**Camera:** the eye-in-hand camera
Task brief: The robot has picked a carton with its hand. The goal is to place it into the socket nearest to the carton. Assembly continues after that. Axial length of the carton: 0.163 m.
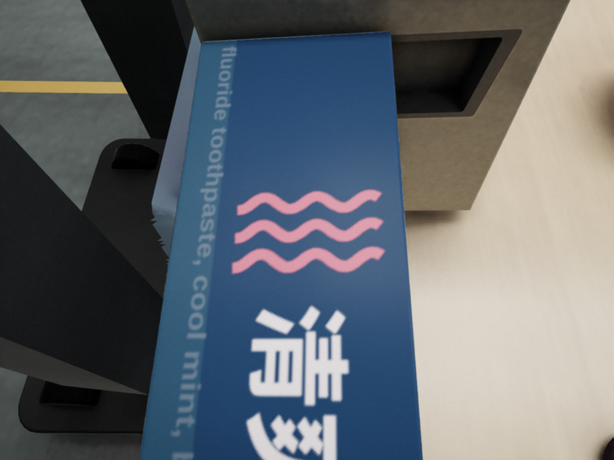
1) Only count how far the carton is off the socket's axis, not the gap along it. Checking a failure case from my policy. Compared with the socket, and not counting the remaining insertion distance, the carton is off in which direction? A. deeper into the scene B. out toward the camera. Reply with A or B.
B
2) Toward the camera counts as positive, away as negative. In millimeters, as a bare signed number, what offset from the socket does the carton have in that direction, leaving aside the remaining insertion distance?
7.2
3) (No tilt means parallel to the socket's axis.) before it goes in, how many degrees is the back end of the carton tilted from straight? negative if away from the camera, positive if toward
-5°
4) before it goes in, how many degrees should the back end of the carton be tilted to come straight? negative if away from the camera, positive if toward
+5°
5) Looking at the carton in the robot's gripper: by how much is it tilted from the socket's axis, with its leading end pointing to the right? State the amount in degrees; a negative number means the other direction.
-1
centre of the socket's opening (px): (394, 81)
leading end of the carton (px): (292, 72)
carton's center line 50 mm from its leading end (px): (284, 223)
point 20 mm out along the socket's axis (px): (397, 130)
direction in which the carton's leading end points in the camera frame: [0.03, -0.92, 0.40]
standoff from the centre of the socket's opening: 3.3 mm
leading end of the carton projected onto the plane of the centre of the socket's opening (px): (292, 65)
